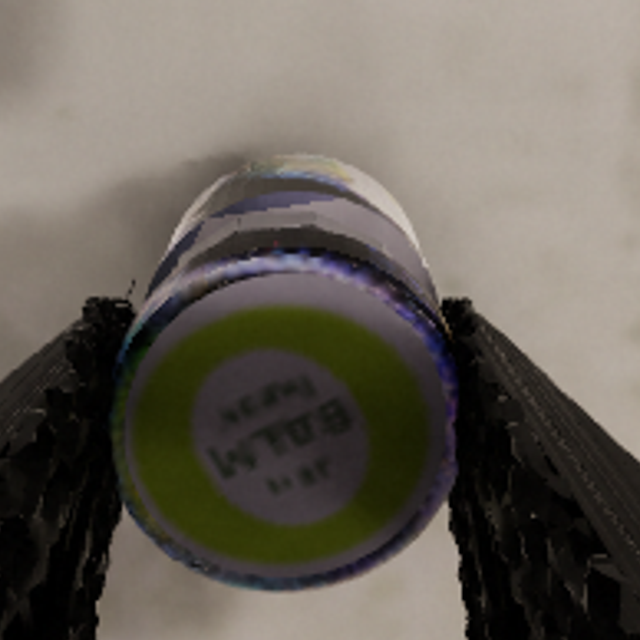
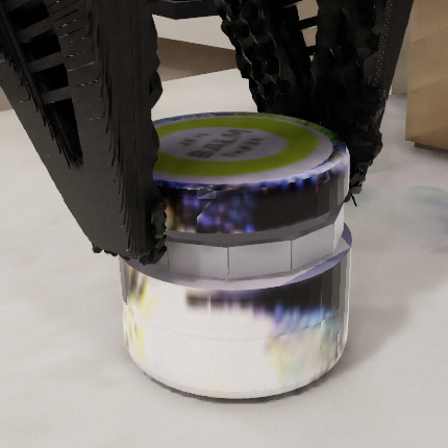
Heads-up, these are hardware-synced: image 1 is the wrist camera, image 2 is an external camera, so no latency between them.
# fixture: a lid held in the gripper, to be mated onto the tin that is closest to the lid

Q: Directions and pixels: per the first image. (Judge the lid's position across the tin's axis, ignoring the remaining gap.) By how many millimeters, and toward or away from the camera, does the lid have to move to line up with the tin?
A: 2 mm toward the camera.

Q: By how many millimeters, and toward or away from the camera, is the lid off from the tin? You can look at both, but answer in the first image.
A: 2 mm away from the camera.
